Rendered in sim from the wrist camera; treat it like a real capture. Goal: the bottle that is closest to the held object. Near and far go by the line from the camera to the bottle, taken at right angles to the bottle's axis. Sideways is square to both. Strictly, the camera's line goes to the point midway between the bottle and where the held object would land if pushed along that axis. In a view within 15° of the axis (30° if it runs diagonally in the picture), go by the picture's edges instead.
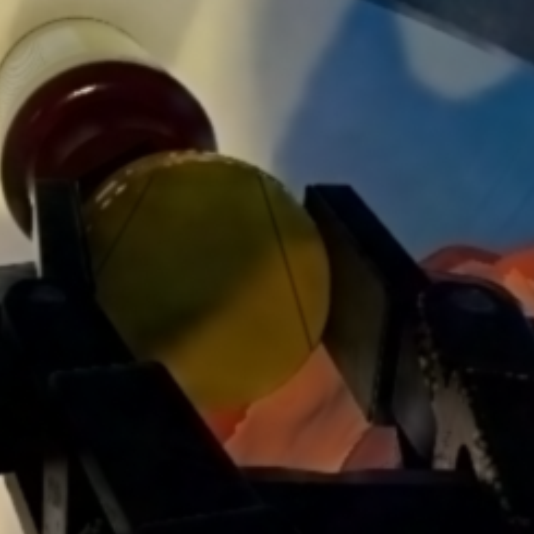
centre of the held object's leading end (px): [183, 266]
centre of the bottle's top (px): [129, 208]
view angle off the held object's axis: 17°
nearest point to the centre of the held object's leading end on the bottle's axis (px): [156, 263]
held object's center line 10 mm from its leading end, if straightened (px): [197, 290]
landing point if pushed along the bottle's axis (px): [152, 210]
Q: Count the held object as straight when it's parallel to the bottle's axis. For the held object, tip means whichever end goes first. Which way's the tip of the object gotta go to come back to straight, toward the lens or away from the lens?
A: Toward
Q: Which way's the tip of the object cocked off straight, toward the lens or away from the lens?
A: Away
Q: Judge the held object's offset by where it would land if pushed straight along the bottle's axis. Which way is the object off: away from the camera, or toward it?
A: away
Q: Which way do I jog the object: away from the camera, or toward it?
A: toward
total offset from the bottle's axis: 5 mm
